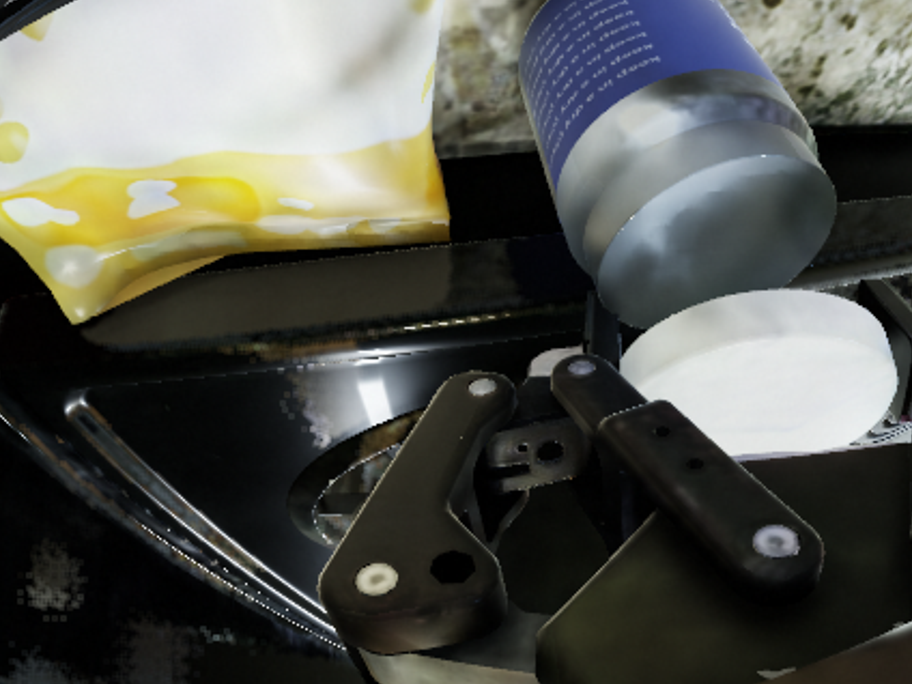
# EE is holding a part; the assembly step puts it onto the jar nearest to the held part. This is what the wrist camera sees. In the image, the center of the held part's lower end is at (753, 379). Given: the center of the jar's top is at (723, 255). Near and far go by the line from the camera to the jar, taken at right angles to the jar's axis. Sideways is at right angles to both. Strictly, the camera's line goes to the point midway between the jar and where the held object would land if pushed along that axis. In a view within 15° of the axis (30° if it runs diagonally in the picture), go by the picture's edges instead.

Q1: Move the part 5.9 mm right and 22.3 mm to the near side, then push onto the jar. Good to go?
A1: No. Tilt the part's rear end 12° right and 11° to the far side, pivoting on its leading end. Then make that move, and slide it straight on.
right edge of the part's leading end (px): (888, 339)
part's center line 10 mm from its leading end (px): (759, 415)
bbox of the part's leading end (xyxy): [613, 288, 887, 442]
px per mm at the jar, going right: 4.5
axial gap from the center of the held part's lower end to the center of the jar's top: 20.6 mm
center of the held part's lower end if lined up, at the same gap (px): (760, 331)
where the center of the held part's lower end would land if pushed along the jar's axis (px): (721, 309)
